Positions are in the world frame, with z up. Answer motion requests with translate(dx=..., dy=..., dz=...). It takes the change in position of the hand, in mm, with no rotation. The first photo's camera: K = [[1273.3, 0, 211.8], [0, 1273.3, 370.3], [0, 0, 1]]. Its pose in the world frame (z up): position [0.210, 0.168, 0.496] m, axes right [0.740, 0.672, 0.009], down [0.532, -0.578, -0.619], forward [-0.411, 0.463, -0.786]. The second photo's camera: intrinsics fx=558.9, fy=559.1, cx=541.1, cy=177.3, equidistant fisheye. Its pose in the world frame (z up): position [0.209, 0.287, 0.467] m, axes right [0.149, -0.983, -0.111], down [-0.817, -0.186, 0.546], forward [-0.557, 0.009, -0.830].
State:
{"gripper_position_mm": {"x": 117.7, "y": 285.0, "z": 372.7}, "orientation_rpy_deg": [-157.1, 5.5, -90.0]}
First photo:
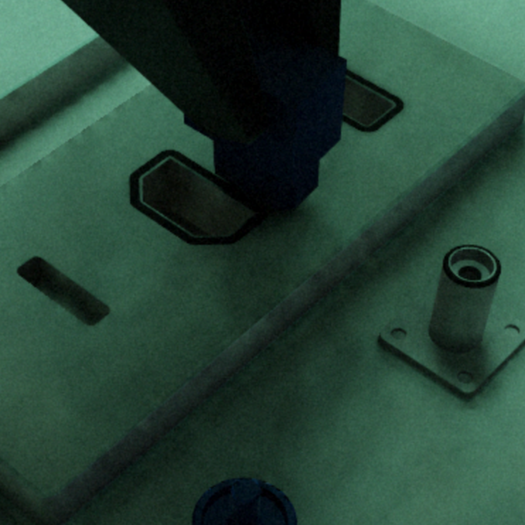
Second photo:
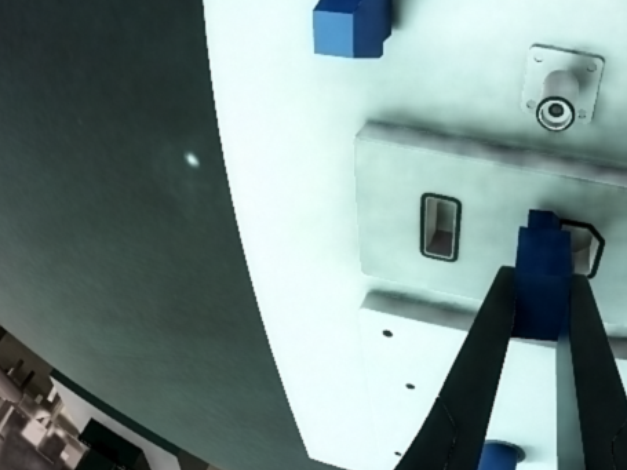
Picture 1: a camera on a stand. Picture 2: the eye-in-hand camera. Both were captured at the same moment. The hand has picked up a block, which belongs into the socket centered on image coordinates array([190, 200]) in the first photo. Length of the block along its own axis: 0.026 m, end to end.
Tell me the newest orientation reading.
[-157.1, 5.5, -90.0]
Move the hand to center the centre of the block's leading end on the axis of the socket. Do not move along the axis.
translate(dx=-6.4, dy=-9.8, dz=0.0)
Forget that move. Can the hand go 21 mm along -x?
translate(dx=-21.0, dy=0.0, dz=0.0)
